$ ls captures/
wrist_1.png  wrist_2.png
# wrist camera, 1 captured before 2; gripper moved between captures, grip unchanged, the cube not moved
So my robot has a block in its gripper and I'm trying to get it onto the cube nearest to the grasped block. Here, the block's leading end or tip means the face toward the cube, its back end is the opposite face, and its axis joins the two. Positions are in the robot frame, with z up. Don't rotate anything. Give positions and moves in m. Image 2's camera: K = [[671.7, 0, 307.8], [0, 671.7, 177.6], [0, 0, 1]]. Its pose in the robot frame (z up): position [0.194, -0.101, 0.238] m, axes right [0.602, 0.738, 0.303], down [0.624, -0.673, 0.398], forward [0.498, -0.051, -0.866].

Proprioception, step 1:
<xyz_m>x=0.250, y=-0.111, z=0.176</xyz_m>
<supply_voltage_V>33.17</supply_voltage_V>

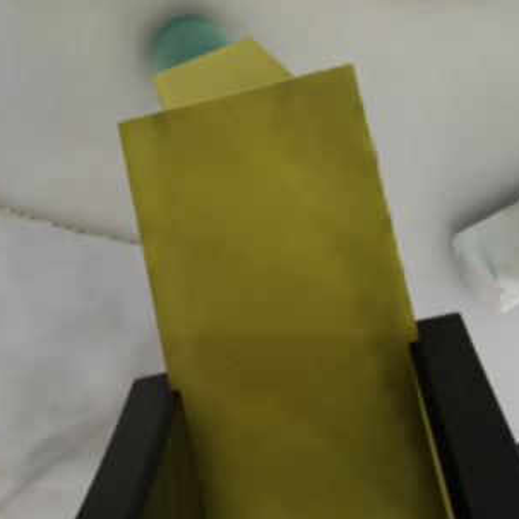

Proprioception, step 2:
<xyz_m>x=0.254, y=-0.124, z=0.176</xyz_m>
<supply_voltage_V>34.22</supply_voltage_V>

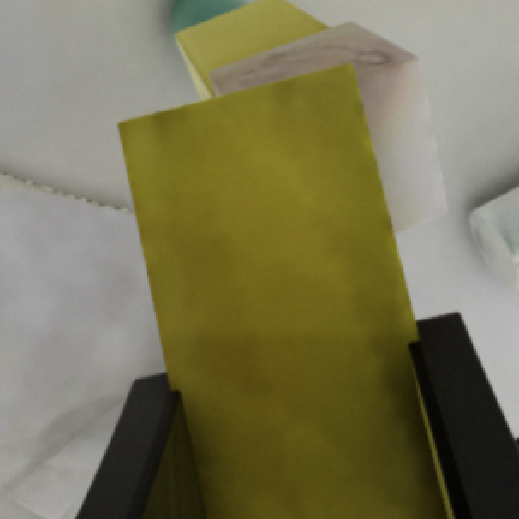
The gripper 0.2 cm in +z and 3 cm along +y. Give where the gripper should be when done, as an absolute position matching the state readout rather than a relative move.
x=0.254, y=-0.094, z=0.178

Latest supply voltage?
34.22 V
